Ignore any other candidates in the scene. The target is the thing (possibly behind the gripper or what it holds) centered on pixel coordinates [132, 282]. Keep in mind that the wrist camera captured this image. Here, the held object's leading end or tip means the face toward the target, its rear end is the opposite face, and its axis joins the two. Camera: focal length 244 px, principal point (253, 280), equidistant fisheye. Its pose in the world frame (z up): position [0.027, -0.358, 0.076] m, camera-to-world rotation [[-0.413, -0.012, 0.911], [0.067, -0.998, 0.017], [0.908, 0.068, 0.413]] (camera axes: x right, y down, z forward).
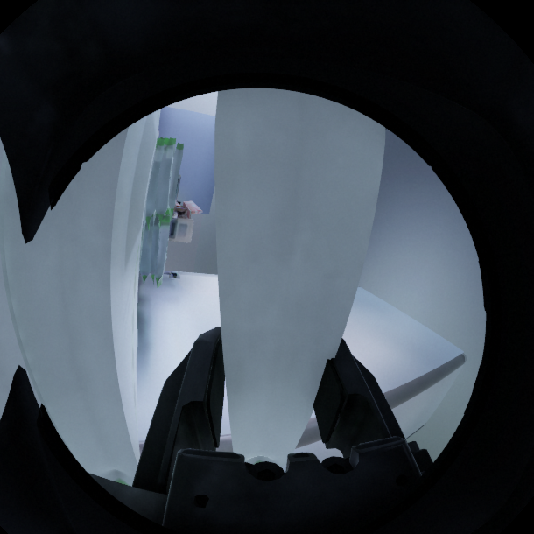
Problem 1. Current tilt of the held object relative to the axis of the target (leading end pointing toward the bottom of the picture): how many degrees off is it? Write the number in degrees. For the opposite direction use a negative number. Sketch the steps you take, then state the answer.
Leading end at (236, 288)
30 mm back along its center line: (290, 290)
If it were straight, that would be at (282, 291)
The difference has a component of 1.6 px toward the top of the picture
At about 1.72 px/mm, that's 1.6 / 1.72 = 0.9 mm
Its rear end leans asin(0.9 / 30) = 2° that way, so its leading end points toward the bottom of the picture
=> 2
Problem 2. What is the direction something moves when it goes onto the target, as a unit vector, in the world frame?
[0.00, 0.00, -1.00]
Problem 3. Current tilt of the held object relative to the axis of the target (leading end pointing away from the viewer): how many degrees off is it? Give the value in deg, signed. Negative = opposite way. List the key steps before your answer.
If it were straight, the held object would be seen about 110° from end-on
It's seen about 87° from end-on
Its rear end leans 110 - 87 = 23° toward the viewer, so its leading end points away from the viewer
=> 23
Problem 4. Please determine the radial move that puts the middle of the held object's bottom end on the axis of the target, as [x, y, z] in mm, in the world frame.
[7.2, -0.3, 0.0]
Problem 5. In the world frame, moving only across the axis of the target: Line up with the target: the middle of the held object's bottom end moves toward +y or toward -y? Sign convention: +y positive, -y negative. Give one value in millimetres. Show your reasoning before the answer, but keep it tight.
Move toward the bottom of the picture ≈ 0.1 mm, along [-0.03, -1.00, 0.00]
Move away from the viewer ≈ 7.2 mm, along [1.00, -0.03, 0.00]
y: 0.1 × -1.0 + 7.2 × -0.03 = -0.3 mm
=> -0.3
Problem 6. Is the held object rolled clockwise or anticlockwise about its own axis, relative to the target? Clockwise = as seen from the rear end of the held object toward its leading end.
Anticlockwise
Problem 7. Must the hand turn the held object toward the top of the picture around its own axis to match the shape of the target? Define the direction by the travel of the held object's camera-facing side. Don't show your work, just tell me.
Yes
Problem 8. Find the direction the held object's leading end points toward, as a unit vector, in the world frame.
[0.40, -0.04, -0.92]
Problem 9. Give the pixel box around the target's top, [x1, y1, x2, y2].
[138, 27, 164, 483]
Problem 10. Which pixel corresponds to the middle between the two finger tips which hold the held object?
(266, 332)
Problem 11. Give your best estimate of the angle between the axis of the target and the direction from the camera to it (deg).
86
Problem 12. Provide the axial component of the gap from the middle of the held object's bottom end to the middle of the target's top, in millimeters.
56.1
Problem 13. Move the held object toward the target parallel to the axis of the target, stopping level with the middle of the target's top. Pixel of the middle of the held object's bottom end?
(131, 282)
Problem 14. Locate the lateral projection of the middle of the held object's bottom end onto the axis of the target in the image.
(231, 288)
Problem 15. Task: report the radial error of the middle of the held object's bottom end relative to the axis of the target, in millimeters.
7.2
